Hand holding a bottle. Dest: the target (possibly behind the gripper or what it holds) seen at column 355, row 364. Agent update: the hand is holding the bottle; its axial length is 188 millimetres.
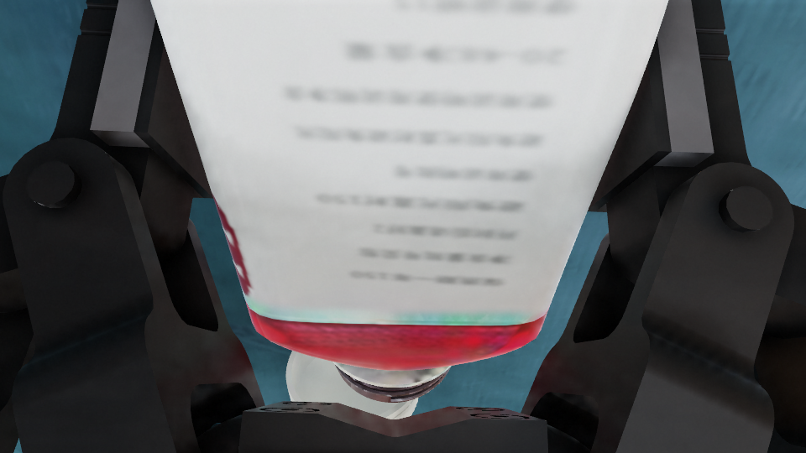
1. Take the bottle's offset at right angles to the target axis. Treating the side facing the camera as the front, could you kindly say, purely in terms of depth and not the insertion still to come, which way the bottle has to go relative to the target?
Toward the back
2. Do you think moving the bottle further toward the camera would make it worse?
Yes
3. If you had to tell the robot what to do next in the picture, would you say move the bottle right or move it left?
I'd say move it left.
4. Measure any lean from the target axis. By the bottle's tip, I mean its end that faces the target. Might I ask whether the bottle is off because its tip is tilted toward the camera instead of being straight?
No
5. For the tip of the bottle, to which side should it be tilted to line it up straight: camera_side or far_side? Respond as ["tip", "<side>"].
["tip", "camera_side"]
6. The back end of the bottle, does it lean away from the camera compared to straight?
No
